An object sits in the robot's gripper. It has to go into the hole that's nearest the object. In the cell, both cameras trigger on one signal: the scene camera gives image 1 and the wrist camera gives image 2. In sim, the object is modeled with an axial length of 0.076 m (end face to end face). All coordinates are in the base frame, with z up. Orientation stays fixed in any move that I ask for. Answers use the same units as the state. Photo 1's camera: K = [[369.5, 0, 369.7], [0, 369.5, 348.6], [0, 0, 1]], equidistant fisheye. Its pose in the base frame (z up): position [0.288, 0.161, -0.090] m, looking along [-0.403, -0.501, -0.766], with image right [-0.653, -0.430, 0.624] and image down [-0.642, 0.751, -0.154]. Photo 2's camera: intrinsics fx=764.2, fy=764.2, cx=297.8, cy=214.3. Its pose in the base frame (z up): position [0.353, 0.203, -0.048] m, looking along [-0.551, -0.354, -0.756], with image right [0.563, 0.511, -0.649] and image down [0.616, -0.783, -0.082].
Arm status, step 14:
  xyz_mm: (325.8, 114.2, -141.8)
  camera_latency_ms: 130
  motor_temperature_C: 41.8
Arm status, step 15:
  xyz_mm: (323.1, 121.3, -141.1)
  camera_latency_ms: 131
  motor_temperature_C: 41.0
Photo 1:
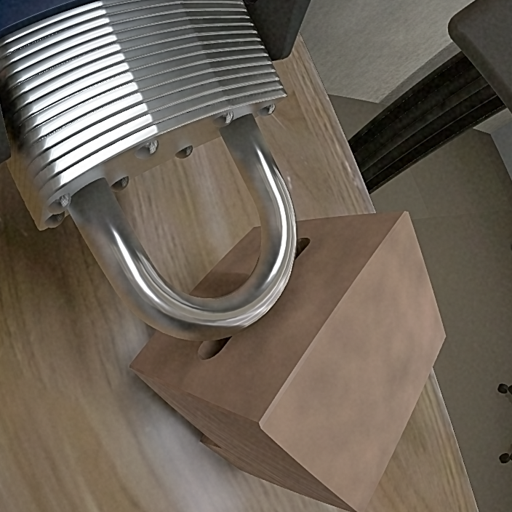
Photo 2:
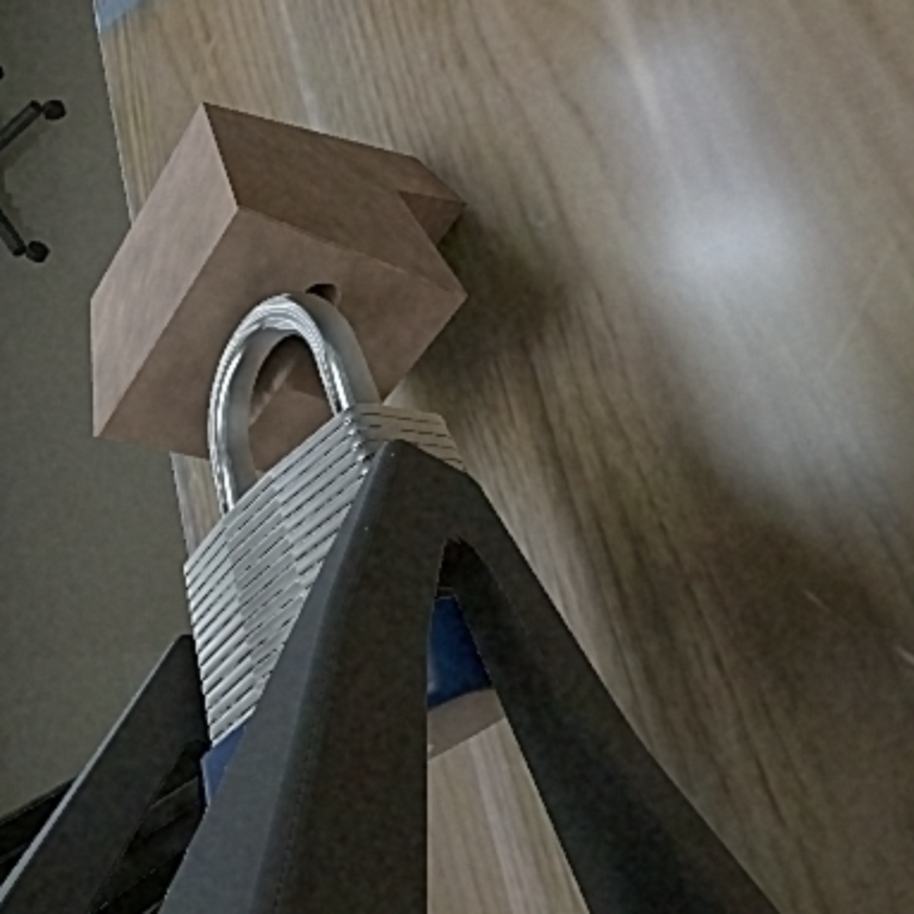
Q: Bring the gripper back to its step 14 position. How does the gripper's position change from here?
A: (2.7, -7.1, -0.7)
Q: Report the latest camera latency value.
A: 131 ms
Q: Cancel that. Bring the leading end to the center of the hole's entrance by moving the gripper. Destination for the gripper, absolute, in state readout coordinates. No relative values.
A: (326.2, 111.3, -152.9)
